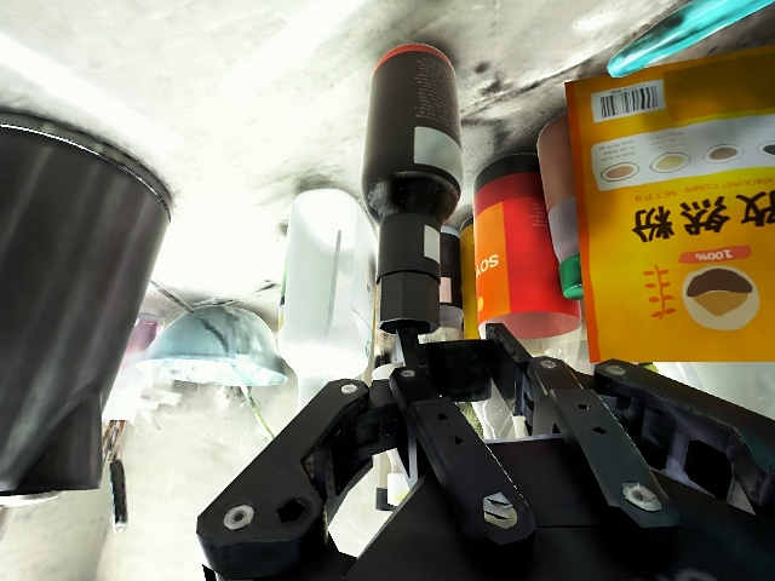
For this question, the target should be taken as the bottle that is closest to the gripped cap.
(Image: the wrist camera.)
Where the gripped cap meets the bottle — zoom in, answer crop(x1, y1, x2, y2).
crop(310, 260, 550, 500)
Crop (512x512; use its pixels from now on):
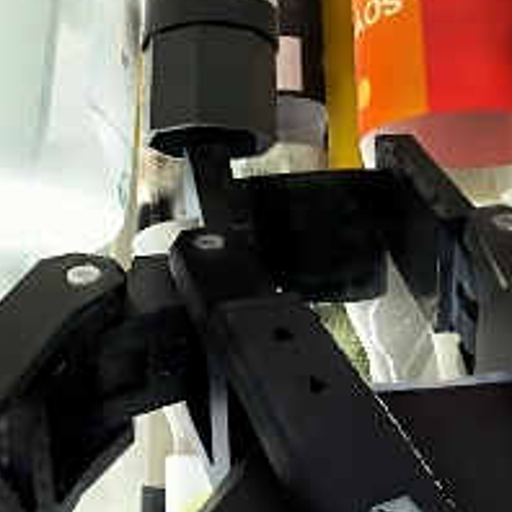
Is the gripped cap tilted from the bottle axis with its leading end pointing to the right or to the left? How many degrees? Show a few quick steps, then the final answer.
Leading end at (294, 175)
20 mm back along its center line: (305, 276)
If it were straight, that would be at (297, 276)
The difference has a component of 8.7 px to the right
At about 5.16 px/mm, that's 8.7 / 5.16 = 1.7 mm
Its back end leans asin(1.7 / 20) = 5° that way, so its leading end points to the left
Final answer: 5 degrees left
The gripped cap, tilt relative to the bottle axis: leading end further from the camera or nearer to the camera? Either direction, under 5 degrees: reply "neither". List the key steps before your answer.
If it were straight, the gripped cap would be seen about 75° from end-on
It's seen about 88° from end-on
Its back end leans 88 - 75 = 13° further from the camera, so its leading end points nearer to the camera
Final answer: Nearer
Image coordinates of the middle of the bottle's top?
(207, 144)
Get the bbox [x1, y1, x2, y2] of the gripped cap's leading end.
[213, 167, 377, 182]
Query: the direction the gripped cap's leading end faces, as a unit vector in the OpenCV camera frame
[-0.08, -0.98, 0.18]
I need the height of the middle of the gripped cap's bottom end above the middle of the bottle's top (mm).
6.3
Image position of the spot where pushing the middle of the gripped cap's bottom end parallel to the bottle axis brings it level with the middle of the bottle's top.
(293, 145)
